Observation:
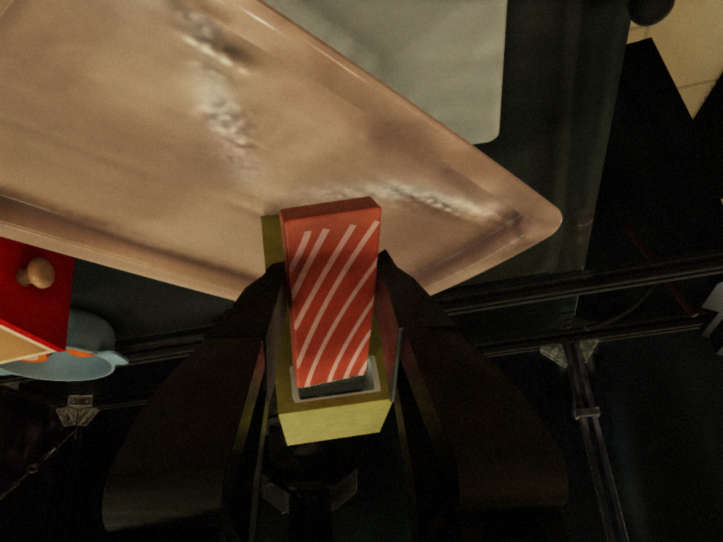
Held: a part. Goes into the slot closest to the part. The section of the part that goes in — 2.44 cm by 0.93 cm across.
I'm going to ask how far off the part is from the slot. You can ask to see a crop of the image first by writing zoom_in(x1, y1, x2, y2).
zoom_in(230, 230, 480, 480)
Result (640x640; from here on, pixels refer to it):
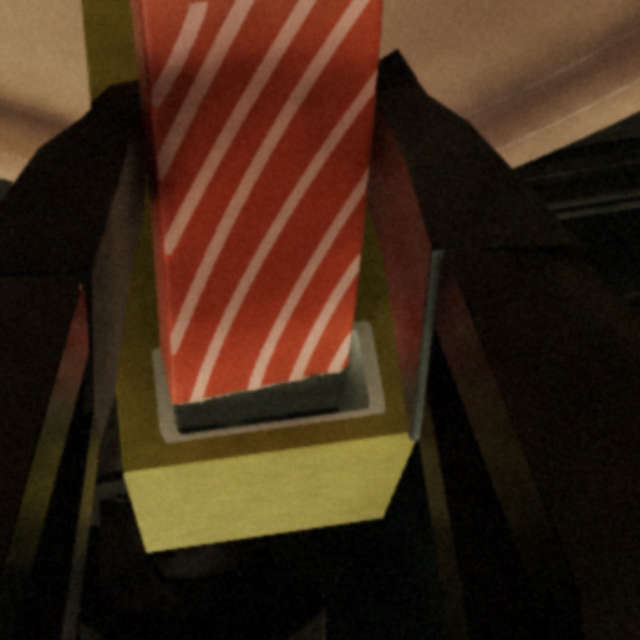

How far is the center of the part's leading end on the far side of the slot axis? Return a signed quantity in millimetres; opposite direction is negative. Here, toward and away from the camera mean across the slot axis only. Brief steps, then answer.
Leading end at (254, 362), slot at (268, 380)
Gap along the axis ≈ 3.1 mm
Pushed straight in, it lands at (253, 369)
Its miss has a component of 10.7 px away from the camera
Scale that way ≈ 7.06 px/mm
Offset = 10.7 / 7.06 = 1.5 mm
Final answer: +1.5

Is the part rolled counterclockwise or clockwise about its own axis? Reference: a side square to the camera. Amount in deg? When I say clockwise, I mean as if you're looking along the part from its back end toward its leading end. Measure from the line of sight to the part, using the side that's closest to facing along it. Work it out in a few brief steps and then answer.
Across its leading end, its midline runs from (165, 380) to (340, 344)
Square to the camera, that would run from (164, 362) to (343, 361)
So it's rolled about 13° counterclockwise
Final answer: 13 degrees counterclockwise

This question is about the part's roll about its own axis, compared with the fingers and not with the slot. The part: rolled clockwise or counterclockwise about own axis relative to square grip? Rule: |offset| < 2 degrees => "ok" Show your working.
Across its leading end, its midline runs from (165, 380) to (340, 344)
Square in the fingers, that would run from (164, 364) to (343, 360)
So it's rolled about 12° counterclockwise
Final answer: counterclockwise

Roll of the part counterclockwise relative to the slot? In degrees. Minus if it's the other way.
+5

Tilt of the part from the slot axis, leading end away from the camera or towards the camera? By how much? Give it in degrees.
13 degrees towards

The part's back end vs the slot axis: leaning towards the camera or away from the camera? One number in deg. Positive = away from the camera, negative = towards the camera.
+13

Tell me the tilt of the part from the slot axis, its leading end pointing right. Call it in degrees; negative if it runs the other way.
+1
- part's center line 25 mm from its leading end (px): (254, 258)
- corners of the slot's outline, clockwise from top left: (167, 352), (356, 328), (370, 408), (176, 435)
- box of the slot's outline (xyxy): [167, 328, 370, 435]
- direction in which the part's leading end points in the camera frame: [-0.05, 0.65, 0.76]
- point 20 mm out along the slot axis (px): (271, 333)
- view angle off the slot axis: 17 degrees
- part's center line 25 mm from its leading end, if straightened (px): (256, 299)
